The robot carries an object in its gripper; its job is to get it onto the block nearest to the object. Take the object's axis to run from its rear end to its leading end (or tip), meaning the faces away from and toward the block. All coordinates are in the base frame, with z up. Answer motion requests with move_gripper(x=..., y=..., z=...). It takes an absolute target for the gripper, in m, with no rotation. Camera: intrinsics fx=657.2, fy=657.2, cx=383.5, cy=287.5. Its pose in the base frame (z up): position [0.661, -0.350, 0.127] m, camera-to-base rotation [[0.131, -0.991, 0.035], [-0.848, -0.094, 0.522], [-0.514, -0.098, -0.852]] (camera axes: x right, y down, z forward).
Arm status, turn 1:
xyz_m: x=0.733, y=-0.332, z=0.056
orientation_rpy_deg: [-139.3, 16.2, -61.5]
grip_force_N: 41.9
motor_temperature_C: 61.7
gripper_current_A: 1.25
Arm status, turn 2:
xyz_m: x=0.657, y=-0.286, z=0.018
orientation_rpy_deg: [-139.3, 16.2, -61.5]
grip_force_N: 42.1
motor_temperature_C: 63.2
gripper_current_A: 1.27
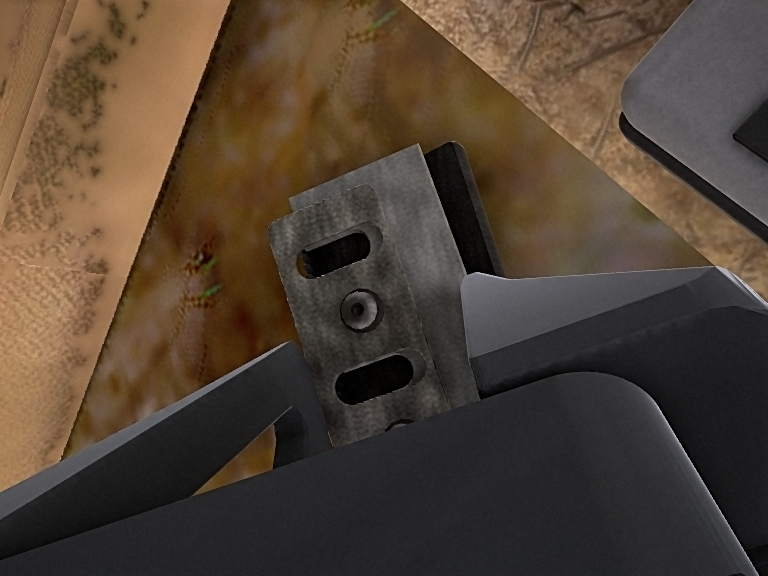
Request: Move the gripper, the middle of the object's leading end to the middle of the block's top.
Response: move_gripper(x=0.657, y=-0.286, z=0.010)
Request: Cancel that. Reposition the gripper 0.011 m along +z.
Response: move_gripper(x=0.657, y=-0.286, z=0.029)
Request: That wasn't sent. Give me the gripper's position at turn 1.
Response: x=0.733, y=-0.332, z=0.056
